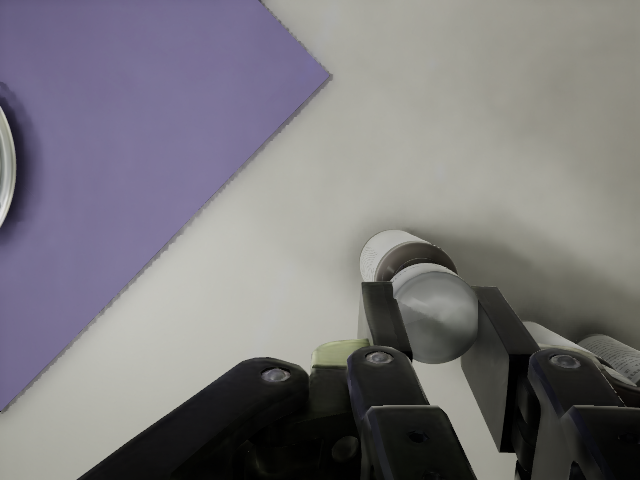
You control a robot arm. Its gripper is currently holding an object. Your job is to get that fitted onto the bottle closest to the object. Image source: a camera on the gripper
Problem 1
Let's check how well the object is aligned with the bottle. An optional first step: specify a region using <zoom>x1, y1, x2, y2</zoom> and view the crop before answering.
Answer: <zoom>340, 220, 500, 380</zoom>
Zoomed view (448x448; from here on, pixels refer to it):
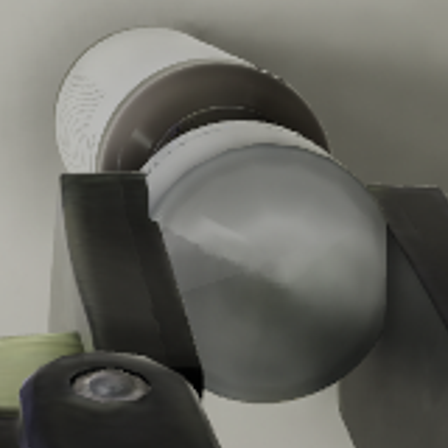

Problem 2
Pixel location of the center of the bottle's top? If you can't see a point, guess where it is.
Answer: x=233, y=193

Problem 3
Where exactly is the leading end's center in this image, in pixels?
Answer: x=238, y=244

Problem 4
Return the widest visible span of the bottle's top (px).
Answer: 166

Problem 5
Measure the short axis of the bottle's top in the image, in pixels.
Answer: 162

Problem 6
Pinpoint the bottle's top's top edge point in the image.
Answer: x=234, y=110

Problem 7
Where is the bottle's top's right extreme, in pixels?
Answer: x=316, y=192

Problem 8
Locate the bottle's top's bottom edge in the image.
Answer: x=233, y=275

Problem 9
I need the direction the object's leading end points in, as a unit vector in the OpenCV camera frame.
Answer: [-0.04, -0.10, 0.99]

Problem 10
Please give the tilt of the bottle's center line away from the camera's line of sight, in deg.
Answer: 13

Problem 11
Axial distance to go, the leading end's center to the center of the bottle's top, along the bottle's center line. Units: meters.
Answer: Hard to tell from nearly end-on: about 0.010 to 0.031 m. A look from the side would help.

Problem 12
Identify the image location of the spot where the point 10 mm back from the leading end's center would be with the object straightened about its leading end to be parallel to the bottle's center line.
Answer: x=259, y=264

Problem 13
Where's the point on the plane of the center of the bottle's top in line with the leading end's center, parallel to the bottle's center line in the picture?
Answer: x=195, y=203

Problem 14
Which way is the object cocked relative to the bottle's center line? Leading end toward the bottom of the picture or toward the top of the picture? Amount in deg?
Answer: 1 degree up

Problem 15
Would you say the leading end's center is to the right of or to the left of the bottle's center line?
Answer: Left

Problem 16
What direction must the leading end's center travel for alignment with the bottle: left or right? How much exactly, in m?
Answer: 0.004 m right

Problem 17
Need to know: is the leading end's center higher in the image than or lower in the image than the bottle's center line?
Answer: Lower

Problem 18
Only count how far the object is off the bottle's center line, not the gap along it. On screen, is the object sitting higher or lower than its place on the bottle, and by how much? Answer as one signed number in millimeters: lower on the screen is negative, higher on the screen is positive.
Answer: -1 mm
